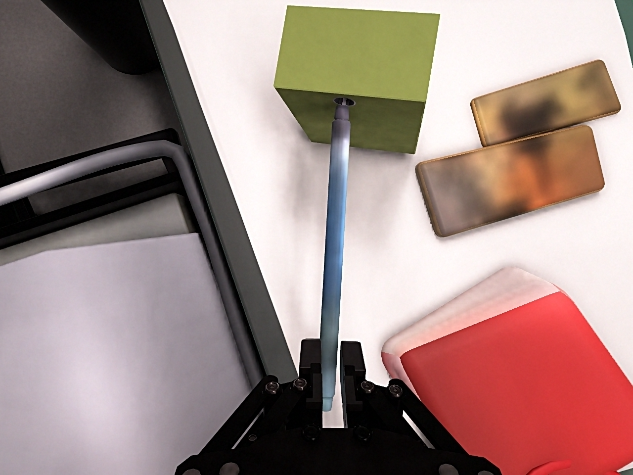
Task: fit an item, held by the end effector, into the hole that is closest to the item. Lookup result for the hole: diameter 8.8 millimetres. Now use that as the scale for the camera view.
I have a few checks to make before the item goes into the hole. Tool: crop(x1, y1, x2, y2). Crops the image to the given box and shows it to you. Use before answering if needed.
crop(290, 60, 390, 160)
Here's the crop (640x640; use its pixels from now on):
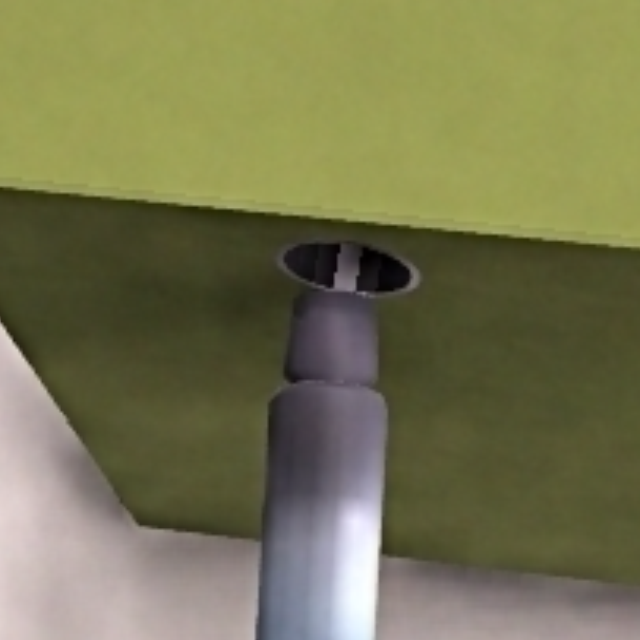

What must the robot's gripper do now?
Tilt the item's tail end 6° left and 3° towards the camera, pivoting on its leading end. Move the item 0.5 mm right. Then guide it straight in.

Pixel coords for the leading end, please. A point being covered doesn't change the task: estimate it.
(334, 302)

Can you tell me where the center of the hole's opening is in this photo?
(347, 268)

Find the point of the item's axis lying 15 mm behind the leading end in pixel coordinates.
(321, 526)

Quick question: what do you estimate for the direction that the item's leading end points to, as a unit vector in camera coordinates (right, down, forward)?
[0.06, -1.00, -0.03]

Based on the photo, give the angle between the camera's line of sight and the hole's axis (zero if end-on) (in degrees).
70

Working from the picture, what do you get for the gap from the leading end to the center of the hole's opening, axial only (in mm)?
2.3

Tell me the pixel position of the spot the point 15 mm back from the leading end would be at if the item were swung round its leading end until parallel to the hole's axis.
(298, 520)

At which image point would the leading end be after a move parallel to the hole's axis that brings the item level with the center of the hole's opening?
(339, 268)
